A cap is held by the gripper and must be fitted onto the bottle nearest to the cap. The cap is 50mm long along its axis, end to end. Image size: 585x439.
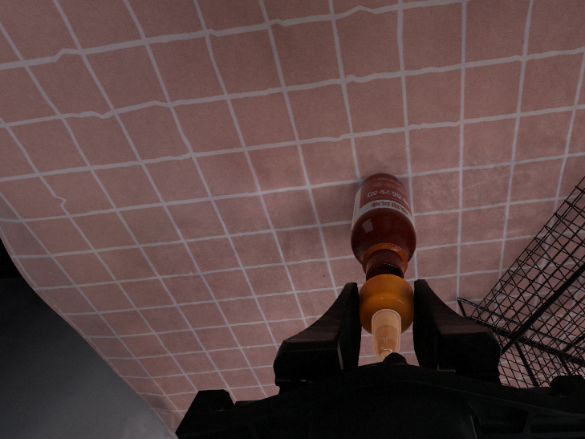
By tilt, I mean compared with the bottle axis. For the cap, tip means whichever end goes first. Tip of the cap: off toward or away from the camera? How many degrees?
Away, 3°

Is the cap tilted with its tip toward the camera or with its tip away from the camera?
It's tilted 3° with its tip away from the camera.

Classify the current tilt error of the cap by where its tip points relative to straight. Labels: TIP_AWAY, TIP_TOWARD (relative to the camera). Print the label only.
TIP_AWAY

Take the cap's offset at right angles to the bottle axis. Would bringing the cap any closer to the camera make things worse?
Yes

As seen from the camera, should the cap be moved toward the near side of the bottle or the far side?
far

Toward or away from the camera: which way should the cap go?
Away from the camera
